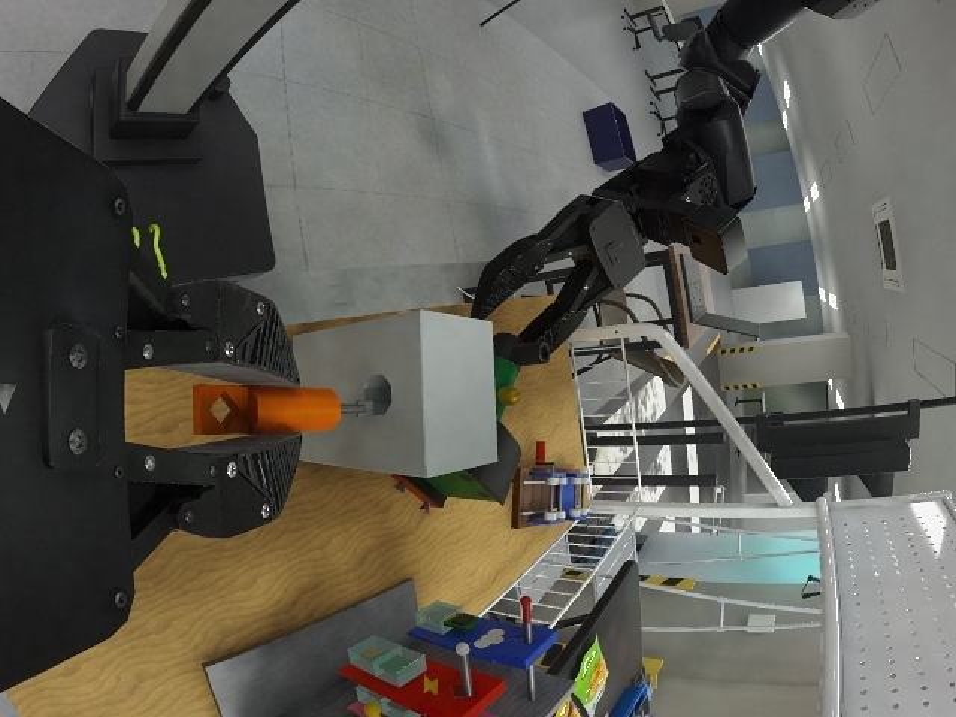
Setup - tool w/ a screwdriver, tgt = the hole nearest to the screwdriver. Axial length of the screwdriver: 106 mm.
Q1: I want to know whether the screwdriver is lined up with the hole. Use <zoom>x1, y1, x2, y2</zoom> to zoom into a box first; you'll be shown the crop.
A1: <zoom>240, 300, 450, 510</zoom>
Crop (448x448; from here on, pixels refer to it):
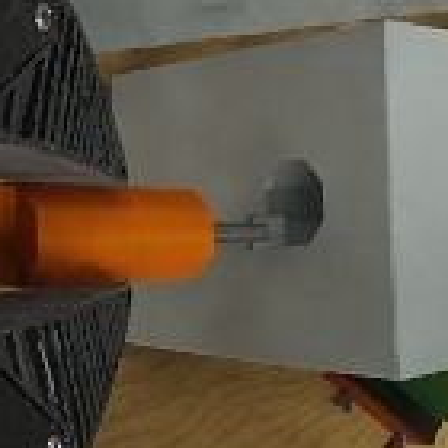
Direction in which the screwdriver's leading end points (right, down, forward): [0.43, 0.07, 0.90]
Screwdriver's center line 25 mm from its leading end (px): [216, 233]
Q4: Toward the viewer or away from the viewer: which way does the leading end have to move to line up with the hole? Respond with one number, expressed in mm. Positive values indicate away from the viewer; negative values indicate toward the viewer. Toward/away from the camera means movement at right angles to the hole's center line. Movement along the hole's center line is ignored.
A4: -2
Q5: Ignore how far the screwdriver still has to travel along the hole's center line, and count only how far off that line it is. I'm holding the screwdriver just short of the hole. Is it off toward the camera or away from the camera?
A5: It's off away from the camera.
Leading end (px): [283, 232]
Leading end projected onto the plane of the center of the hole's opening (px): [289, 231]
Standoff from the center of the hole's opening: 2 mm
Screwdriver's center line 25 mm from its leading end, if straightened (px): [202, 236]
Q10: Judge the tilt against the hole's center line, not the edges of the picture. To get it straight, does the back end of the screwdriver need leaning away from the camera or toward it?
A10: Away from the camera
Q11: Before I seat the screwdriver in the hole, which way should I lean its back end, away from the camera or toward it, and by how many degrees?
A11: Away from the camera, by 11 degrees.
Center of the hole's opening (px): [294, 202]
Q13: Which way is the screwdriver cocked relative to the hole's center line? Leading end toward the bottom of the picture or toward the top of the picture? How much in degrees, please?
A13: Down, 1°
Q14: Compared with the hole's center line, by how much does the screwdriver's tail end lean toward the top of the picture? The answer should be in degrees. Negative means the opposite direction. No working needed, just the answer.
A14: 1
